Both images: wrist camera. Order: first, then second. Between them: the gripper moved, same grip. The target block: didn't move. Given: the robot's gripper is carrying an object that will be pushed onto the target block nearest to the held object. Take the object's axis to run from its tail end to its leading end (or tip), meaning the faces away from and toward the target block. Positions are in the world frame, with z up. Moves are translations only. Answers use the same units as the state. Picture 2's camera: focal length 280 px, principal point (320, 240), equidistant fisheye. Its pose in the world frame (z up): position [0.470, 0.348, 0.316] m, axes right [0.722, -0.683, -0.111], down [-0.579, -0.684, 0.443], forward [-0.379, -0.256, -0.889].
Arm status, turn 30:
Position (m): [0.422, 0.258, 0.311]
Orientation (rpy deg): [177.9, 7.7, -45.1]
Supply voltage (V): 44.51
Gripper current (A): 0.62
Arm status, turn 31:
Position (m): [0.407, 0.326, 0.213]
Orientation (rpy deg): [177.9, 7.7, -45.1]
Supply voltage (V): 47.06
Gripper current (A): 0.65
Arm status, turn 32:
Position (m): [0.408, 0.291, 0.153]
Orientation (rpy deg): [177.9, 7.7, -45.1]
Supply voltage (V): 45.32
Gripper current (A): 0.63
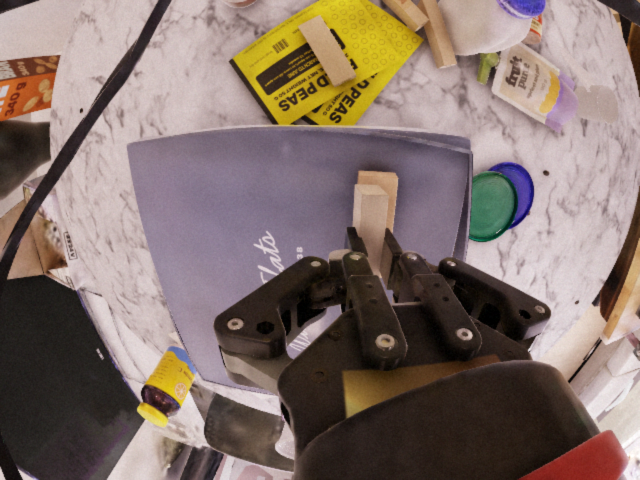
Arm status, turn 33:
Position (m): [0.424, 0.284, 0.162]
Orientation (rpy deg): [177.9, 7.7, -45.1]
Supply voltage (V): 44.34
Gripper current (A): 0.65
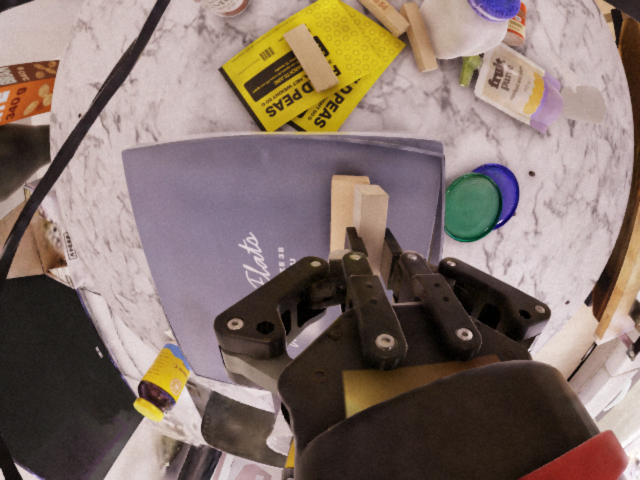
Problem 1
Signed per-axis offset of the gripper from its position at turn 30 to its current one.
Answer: [0.002, 0.026, -0.149]

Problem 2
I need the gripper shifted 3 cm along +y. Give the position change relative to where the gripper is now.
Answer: [0.000, 0.030, 0.000]
